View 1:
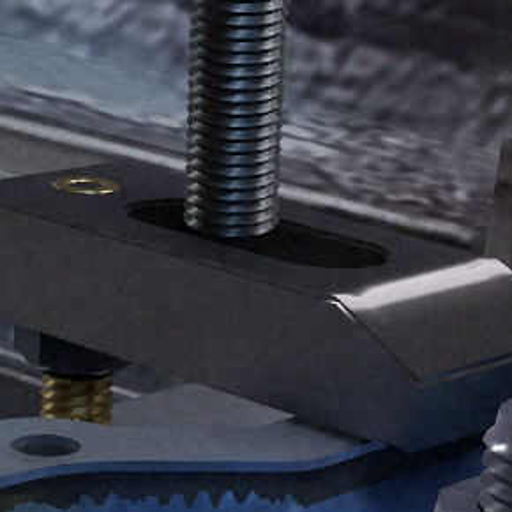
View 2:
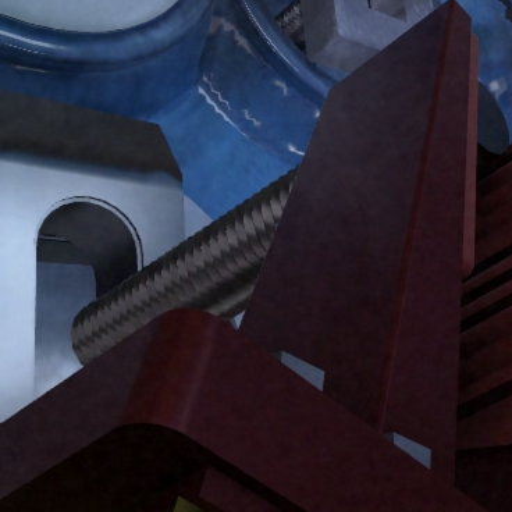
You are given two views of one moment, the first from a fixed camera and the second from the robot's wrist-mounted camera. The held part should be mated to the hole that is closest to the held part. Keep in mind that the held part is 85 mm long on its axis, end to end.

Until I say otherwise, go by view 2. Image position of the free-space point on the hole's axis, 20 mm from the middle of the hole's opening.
(144, 294)

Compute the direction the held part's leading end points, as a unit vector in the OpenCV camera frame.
[-0.76, 0.44, 0.48]

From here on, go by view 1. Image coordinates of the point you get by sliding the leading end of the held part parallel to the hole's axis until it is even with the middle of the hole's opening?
(230, 230)

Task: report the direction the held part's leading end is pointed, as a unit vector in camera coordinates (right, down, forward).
[-0.07, 0.91, 0.41]

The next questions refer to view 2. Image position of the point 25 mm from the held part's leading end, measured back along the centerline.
(197, 286)

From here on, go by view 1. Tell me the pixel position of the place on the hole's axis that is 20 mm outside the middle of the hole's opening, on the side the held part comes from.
(260, 106)

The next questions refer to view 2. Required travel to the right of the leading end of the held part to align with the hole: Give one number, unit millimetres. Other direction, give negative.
-3

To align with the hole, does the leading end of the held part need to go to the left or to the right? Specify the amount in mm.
3 mm left

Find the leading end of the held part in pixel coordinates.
(109, 340)

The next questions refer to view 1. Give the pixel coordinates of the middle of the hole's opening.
(252, 232)

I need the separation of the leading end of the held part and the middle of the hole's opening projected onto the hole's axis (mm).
2

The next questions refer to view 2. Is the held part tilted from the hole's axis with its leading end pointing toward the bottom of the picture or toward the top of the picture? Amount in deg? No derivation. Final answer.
7° down

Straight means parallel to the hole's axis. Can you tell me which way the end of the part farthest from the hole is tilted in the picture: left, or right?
Right

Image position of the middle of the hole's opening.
(90, 329)

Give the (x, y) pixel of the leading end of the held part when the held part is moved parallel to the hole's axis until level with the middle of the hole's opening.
(104, 343)

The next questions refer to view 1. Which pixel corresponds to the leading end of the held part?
(231, 218)

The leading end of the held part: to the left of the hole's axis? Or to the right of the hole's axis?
Left
